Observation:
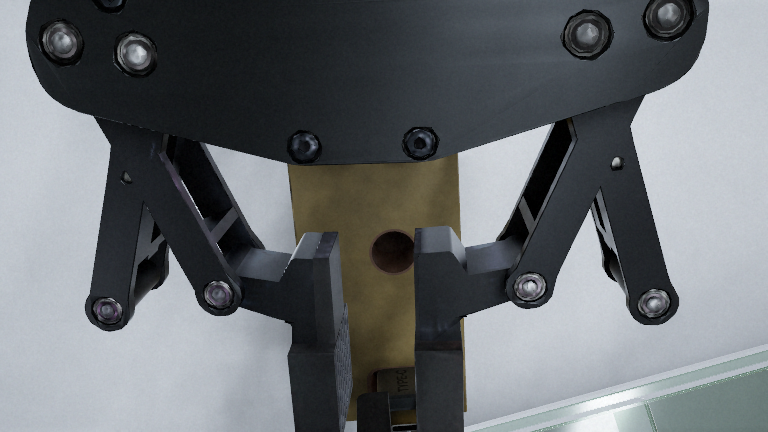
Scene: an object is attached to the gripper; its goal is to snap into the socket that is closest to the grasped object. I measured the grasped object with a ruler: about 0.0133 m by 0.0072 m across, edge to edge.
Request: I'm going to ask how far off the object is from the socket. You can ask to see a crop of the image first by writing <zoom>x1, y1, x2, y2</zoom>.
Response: <zoom>330, 272, 490, 432</zoom>
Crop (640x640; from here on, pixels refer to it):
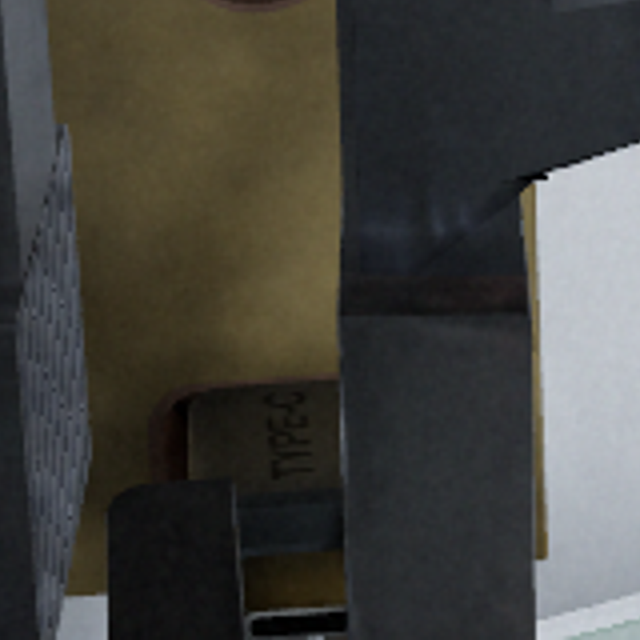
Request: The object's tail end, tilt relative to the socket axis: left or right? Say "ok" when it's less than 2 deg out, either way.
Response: ok
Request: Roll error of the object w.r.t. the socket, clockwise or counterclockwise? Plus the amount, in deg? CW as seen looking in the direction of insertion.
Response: 0 deg
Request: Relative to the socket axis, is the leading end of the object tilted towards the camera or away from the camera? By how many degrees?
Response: Away, 5 deg
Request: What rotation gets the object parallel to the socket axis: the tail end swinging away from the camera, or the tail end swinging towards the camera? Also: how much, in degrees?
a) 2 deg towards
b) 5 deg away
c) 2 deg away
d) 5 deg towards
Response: b
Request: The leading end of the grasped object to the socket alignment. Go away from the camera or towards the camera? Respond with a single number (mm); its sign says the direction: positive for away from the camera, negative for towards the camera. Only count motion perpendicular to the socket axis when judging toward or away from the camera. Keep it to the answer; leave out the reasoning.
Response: 3.2
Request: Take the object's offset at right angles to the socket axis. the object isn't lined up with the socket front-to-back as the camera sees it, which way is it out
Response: forward, toward the camera
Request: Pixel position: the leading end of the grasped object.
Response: [285, 430]
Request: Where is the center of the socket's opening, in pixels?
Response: [290, 459]
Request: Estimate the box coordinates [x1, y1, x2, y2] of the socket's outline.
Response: [158, 375, 420, 541]
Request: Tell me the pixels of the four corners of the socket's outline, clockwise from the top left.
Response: [158, 394], [413, 375], [420, 521], [170, 541]
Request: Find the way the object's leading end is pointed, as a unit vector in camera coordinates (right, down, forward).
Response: [-0.03, -0.21, 0.98]
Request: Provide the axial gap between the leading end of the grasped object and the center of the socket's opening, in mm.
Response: 1.6 mm
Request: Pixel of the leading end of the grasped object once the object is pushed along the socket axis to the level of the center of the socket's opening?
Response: [283, 418]
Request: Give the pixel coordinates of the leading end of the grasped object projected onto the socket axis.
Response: [292, 471]
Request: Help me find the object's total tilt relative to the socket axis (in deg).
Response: 5 deg
